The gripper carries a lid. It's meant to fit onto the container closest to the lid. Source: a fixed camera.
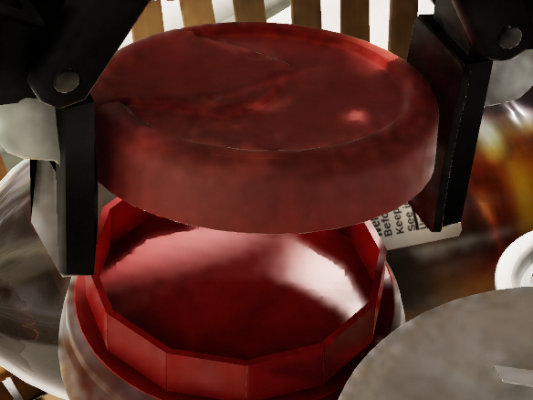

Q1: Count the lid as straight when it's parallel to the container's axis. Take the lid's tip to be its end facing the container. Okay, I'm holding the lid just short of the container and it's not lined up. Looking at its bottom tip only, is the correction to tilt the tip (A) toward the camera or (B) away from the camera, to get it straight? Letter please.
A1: B
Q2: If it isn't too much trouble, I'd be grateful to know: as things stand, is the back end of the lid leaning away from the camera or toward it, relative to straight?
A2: Away
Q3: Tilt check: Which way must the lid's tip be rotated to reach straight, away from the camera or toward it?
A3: The tip must be rotated 15.5° away from the camera.
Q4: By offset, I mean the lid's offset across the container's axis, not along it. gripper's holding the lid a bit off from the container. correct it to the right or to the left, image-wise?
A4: to the left
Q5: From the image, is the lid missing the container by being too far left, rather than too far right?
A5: No
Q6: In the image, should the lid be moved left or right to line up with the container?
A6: Left
